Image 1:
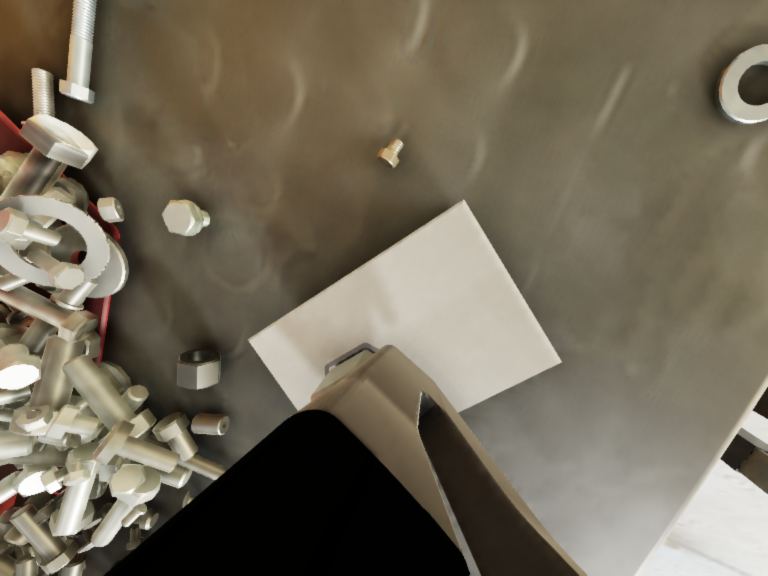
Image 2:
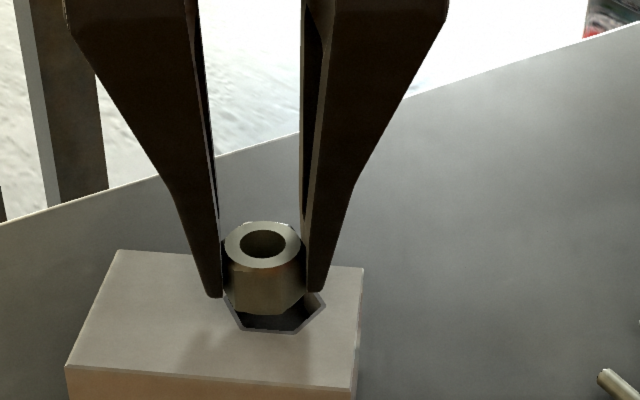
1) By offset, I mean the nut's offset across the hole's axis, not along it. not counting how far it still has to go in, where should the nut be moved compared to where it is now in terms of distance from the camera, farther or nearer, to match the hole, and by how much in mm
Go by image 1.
farther, 2.6 mm

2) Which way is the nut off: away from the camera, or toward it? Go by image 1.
toward

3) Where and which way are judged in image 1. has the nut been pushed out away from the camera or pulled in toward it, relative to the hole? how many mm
pulled in toward the camera, 2.6 mm
